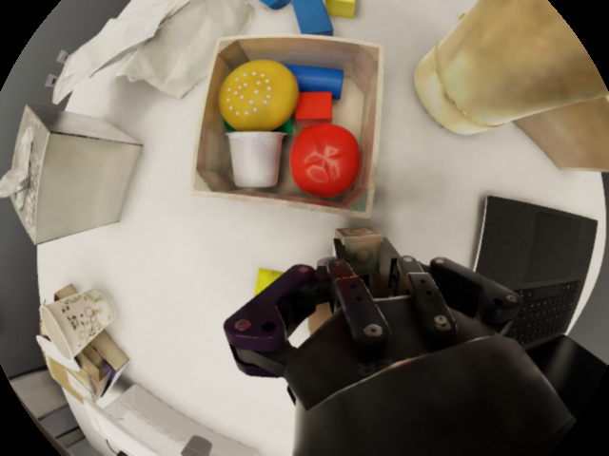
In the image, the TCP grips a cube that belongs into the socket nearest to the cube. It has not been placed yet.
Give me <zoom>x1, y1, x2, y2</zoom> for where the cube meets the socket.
<zoom>300, 200, 400, 300</zoom>
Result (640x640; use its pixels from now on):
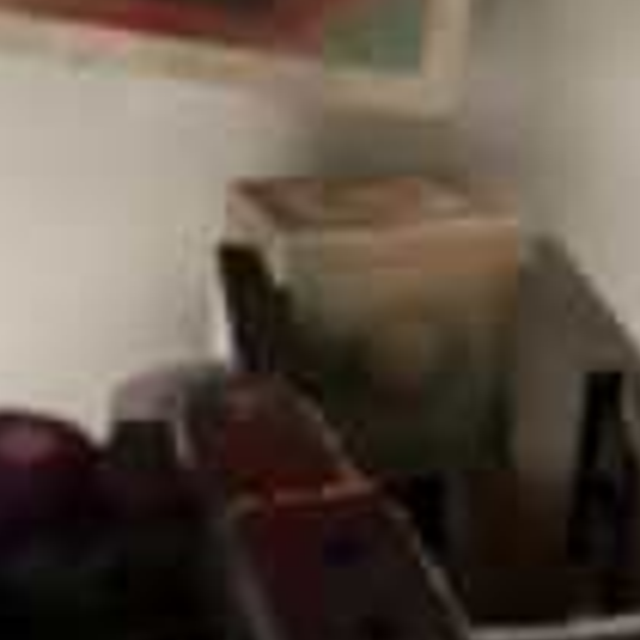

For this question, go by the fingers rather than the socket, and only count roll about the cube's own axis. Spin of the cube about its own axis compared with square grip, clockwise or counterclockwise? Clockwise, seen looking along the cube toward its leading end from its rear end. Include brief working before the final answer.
Across its leading end, its midline runs from (248, 444) to (479, 423)
Square in the fingers, that would run from (246, 439) to (483, 428)
So it's rolled about 7° counterclockwise
Answer: Counterclockwise

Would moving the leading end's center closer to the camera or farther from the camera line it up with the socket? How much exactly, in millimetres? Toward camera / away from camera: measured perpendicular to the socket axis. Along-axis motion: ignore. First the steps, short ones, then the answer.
Leading end at (366, 434), socket at (342, 509)
Gap along the axis ≈ 6.4 mm
Pushed straight in, it lands at (365, 483)
Its miss has a component of 26.1 px farther from the camera
Scale that way ≈ 3.27 px/mm
Offset = 26.1 / 3.27 = 8.0 mm
Answer: 8.0 mm closer

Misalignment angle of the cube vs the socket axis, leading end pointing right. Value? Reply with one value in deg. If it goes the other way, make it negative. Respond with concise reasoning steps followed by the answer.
Leading end at (366, 434)
20 mm back along its center line: (369, 273)
If it were straight, that would be at (369, 272)
The difference has a component of 0.6 px right
At about 8.55 px/mm, that's 0.6 / 8.55 = 0.1 mm
Its rear end leans asin(0.1 / 20) = 0° that way
Answer: 0

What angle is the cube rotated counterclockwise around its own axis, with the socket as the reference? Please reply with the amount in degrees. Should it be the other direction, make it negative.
9
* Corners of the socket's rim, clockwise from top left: (211, 465), (447, 457), (494, 559), (215, 569)
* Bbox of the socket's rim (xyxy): [211, 457, 494, 569]
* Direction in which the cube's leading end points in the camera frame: [0.04, 0.98, 0.19]
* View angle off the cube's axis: 69°
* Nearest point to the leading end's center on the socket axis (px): (343, 458)
